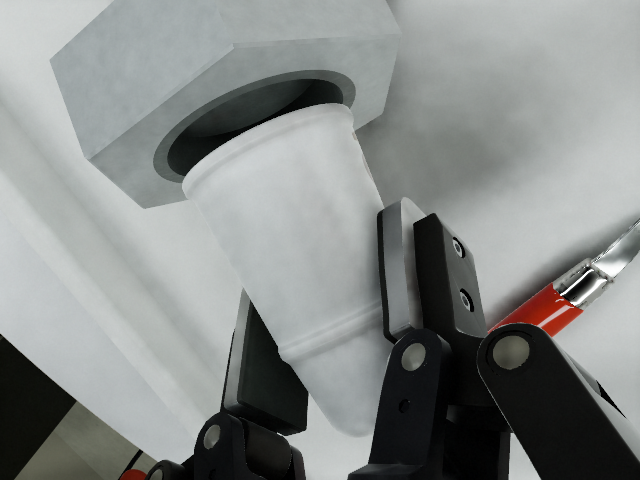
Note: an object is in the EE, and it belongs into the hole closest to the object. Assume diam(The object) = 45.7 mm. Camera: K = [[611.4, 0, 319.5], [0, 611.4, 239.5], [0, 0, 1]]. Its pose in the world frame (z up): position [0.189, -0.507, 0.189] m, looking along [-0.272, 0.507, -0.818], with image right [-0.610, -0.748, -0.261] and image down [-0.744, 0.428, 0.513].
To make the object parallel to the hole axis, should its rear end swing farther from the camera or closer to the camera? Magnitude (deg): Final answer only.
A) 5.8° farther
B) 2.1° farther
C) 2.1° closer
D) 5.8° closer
D
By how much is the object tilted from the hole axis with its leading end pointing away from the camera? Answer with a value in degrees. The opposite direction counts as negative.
-5.8
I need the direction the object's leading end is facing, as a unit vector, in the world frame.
[0.91, -0.02, -0.42]
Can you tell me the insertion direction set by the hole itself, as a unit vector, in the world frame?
[0.86, 0.00, -0.51]
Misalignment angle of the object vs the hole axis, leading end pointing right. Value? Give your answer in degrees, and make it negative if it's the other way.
-2.7
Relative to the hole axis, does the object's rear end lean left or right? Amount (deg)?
Right, 2.7°
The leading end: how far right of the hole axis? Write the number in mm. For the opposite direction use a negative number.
0.4
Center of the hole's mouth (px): [257, 133]
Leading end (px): [266, 150]
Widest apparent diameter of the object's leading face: 185 px
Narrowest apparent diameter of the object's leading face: 48 px
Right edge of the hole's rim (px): [343, 97]
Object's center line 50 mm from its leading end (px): [355, 333]
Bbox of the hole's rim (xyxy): [167, 79, 343, 177]
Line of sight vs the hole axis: 67.9°
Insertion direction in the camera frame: [-0.39, -0.90, 0.19]
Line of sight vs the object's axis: 75.5°
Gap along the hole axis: 4.8 mm
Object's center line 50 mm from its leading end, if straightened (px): [346, 337]
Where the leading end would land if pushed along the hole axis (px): [259, 134]
